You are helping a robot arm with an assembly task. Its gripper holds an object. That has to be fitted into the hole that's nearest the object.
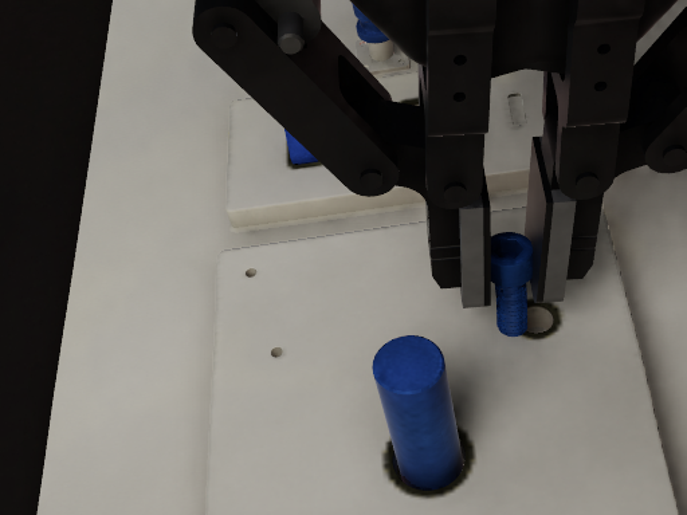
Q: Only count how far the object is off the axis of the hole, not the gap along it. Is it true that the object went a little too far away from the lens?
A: No

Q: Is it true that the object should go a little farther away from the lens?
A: Yes

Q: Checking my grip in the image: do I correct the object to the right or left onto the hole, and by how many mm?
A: Right, 6.3 mm

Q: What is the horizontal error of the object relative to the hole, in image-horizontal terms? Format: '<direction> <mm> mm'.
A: left 6.3 mm

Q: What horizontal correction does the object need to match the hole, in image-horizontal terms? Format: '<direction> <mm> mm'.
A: right 6.3 mm

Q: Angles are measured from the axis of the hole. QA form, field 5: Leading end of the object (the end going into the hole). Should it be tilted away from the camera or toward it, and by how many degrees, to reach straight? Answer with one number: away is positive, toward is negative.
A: 7°
